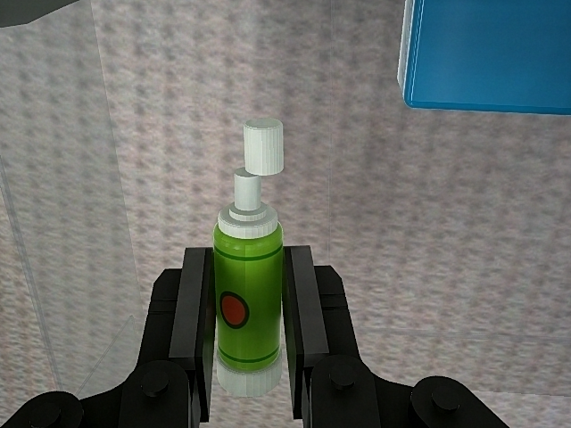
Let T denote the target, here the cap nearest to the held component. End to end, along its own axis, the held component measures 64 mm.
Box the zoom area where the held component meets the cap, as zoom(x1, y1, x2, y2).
zoom(180, 120, 320, 260)
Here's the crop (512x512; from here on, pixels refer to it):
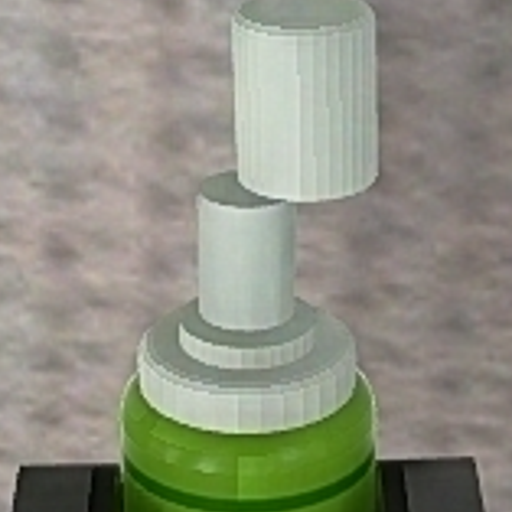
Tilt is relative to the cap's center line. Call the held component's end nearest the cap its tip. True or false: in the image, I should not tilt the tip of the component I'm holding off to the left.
False
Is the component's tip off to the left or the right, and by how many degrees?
The right, 2°
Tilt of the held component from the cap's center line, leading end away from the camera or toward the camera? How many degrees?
Toward, 1 degree
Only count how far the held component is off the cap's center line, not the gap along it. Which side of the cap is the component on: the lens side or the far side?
the lens side
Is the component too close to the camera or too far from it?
Too close
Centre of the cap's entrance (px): (307, 174)
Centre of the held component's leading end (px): (246, 188)
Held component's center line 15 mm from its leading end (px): (248, 390)
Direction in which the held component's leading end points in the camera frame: [0.02, -0.89, -0.46]
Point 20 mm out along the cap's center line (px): (313, 438)
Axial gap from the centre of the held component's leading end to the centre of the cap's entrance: 0.2 mm
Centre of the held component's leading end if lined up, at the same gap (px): (307, 176)
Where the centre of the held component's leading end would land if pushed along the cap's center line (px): (246, 185)
